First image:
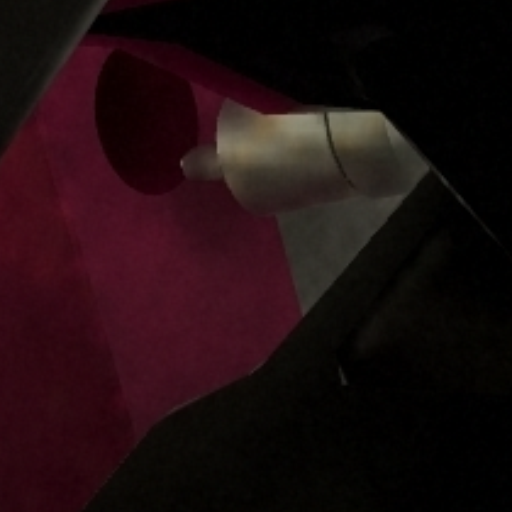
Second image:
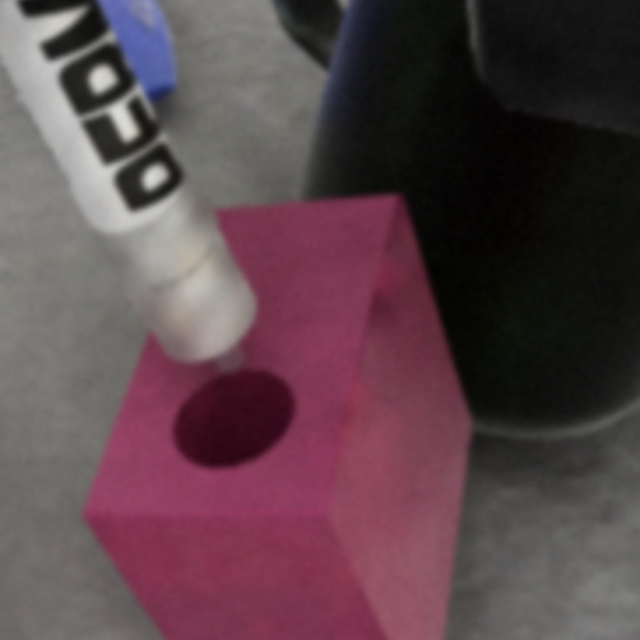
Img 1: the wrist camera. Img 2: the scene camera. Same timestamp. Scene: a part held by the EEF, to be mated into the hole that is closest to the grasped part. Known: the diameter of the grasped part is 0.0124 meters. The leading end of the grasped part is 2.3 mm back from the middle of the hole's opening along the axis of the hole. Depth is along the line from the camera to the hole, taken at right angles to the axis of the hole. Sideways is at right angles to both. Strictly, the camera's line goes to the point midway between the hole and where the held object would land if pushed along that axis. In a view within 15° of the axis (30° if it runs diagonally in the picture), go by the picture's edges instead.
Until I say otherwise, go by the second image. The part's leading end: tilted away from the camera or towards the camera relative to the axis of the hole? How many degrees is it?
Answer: away, 0.1°
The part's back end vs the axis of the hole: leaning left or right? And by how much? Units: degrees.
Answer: left, 5.5°
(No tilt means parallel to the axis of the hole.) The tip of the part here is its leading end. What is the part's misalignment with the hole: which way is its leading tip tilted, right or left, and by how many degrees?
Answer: Right, 5.5 degrees
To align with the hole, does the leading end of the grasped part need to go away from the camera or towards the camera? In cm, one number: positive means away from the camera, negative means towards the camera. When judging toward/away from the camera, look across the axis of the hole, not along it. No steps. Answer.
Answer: -0.46
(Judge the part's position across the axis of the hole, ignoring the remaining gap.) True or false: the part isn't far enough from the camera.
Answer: False
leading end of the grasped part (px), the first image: [185, 168]
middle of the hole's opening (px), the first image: [149, 116]
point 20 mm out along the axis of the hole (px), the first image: [330, 85]
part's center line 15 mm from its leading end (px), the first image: [325, 136]
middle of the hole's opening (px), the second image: [233, 417]
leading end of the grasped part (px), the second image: [236, 367]
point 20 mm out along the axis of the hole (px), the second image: [170, 281]
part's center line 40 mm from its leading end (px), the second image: [73, 81]
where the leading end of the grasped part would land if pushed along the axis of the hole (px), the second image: [242, 382]
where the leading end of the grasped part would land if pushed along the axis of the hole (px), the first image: [165, 171]
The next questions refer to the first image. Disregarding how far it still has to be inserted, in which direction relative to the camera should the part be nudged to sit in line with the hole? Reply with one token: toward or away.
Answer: toward
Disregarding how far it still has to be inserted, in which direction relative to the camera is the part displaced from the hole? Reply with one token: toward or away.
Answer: away
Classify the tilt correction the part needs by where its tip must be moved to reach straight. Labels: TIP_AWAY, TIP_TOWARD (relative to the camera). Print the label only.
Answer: TIP_AWAY
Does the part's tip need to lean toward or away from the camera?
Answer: It needs to lean away from the camera.
